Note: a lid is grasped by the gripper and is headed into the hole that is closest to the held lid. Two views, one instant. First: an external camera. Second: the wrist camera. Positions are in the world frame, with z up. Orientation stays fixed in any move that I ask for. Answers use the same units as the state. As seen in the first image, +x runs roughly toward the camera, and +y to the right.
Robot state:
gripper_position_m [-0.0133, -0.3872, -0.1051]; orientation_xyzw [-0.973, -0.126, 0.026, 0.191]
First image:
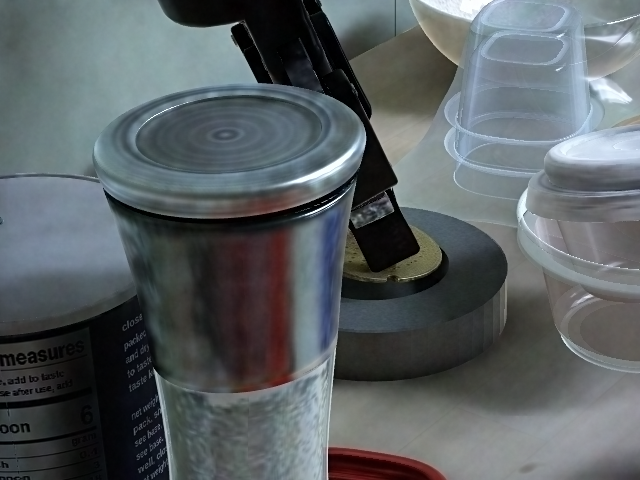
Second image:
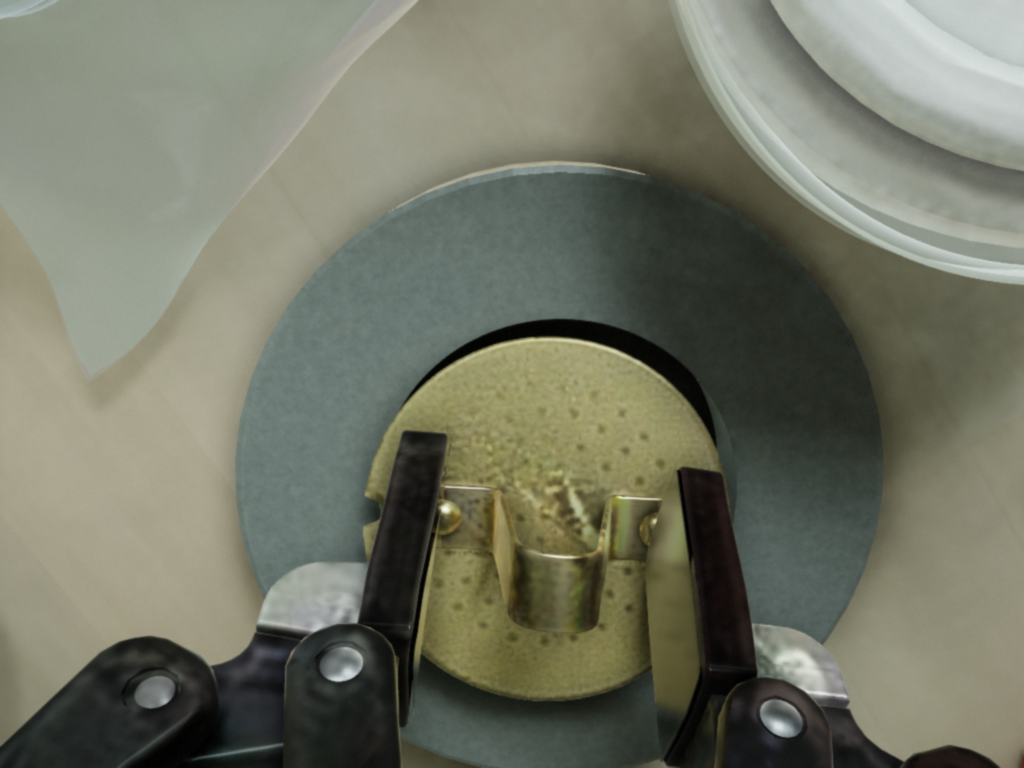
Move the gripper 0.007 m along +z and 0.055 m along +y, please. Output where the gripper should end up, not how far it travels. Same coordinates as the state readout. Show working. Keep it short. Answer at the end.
Now at [-0.0133, -0.3872, -0.1051]
Move by [0.0000, 0.0550, 0.0070]
x: -0.0133 + 0.0000 = -0.0133
y: -0.3872 + 0.0550 = -0.3322
z: -0.1051 + 0.0070 = -0.0981
=> [-0.0133, -0.3322, -0.0981]
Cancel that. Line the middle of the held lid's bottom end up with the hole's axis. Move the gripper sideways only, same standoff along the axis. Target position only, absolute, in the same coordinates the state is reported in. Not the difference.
[-0.0121, -0.3849, -0.1051]
